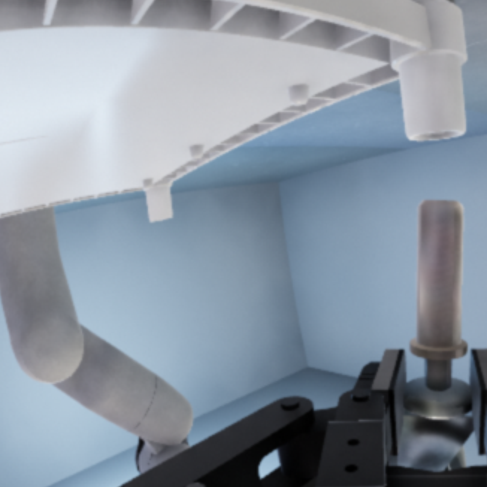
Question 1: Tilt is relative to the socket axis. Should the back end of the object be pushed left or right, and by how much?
Right, 7.8°
